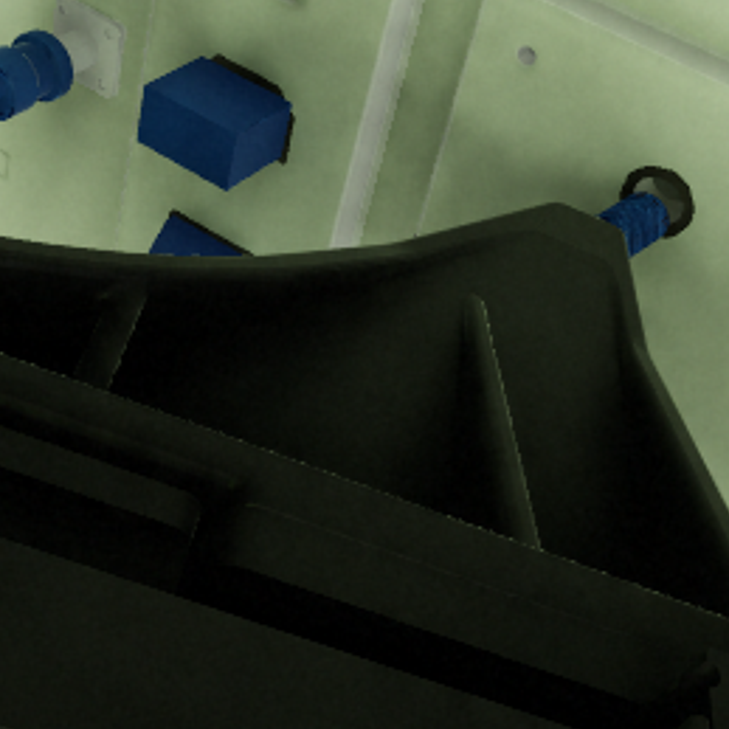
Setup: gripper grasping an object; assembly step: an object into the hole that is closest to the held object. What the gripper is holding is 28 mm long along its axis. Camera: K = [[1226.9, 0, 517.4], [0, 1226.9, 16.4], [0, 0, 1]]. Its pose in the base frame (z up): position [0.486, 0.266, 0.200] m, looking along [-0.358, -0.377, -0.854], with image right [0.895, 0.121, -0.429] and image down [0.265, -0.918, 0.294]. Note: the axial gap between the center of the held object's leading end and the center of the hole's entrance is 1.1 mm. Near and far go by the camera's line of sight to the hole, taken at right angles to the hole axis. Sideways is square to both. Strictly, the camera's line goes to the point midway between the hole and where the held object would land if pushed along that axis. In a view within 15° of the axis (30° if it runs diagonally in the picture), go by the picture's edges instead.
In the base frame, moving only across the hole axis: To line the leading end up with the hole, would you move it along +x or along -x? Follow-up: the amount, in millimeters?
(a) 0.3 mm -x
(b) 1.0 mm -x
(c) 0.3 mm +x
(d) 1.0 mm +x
d
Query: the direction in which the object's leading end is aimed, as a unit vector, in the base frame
[0.17, -0.07, -0.98]
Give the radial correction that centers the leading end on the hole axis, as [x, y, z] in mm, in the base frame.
[1.0, 2.4, 0.0]
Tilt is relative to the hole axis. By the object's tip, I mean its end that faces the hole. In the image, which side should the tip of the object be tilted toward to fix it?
Left
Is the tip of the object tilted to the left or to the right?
The tip is tilted to the right.
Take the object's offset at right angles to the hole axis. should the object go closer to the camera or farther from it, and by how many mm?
closer to the camera, 2.6 mm
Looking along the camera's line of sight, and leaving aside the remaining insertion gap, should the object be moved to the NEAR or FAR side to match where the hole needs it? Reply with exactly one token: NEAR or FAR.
NEAR
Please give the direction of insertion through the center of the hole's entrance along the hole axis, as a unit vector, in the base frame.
[0.00, 0.00, -1.00]
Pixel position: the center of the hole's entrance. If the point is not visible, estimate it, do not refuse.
(656, 202)
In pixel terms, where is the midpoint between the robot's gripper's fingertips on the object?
(557, 253)
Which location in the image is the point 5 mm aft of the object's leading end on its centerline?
(631, 225)
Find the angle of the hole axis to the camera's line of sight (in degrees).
32.5 degrees
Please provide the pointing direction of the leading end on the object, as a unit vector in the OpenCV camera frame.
[0.57, -0.18, 0.80]
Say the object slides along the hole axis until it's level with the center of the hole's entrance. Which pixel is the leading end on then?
(648, 212)
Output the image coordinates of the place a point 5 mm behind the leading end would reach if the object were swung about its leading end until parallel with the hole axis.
(635, 229)
